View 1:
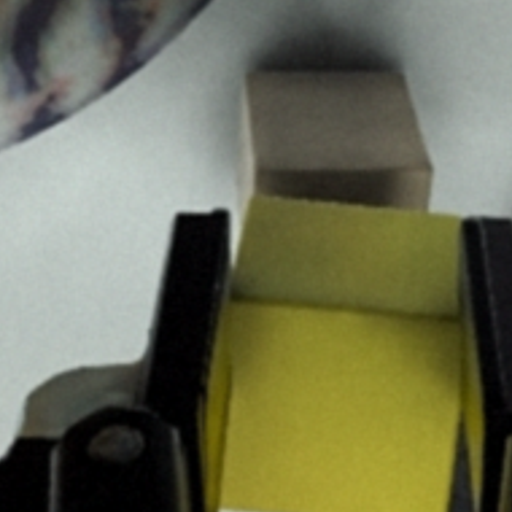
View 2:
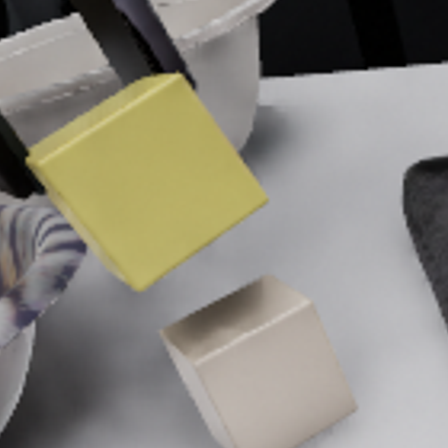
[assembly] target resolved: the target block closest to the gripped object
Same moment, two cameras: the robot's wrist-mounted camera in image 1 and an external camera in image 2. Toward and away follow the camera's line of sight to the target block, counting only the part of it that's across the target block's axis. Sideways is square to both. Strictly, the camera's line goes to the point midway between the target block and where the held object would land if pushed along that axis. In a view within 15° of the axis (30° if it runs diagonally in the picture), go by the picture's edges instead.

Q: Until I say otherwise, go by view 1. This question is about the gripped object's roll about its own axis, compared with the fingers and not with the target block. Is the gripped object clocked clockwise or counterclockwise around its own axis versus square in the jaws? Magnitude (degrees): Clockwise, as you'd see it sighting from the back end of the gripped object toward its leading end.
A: 6 deg clockwise
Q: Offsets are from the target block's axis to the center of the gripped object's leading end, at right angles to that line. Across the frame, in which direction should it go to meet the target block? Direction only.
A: right
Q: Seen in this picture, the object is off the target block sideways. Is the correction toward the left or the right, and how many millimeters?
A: Toward the right, 2 mm
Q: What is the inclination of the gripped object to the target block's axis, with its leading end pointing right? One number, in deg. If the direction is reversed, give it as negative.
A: +7
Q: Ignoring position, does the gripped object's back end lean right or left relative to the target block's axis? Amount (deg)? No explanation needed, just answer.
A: 7 deg left
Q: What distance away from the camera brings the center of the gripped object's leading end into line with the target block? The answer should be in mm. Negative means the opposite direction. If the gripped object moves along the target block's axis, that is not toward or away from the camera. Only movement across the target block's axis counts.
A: +2
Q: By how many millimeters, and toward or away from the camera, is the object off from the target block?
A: 2 mm toward the camera.
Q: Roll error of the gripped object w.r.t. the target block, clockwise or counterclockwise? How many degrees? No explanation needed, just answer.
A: 1 deg clockwise
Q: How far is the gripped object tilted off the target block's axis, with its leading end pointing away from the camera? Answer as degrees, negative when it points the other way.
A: +11
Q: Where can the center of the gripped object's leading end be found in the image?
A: (345, 299)
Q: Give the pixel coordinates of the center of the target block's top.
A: (339, 230)
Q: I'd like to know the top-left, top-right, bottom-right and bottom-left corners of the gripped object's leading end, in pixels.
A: (247, 192), (464, 213), (440, 403), (230, 383)
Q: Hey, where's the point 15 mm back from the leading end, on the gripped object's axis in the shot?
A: (345, 358)
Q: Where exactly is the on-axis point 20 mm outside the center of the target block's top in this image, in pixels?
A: (361, 316)
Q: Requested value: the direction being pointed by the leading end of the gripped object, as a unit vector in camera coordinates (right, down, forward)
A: [0.02, -0.23, 0.97]
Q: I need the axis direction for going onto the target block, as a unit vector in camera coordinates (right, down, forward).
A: [-0.13, -0.37, 0.92]
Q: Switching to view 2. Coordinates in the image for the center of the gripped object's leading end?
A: (187, 238)
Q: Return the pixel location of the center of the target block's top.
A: (233, 314)
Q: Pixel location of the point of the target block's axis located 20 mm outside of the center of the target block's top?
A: (196, 227)
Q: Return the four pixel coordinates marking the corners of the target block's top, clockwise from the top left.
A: (155, 330), (269, 270), (314, 297), (192, 363)
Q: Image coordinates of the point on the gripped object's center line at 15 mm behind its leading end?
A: (142, 173)
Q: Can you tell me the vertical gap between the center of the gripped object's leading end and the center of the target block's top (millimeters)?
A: 18
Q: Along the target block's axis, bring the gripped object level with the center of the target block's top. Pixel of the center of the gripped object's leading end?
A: (221, 316)
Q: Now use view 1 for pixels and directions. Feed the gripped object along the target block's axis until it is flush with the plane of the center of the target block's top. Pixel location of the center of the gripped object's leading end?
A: (326, 222)
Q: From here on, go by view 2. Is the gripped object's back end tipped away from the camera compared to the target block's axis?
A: Yes
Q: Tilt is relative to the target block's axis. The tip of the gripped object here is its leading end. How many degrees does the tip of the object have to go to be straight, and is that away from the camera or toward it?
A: 6°, away from the camera
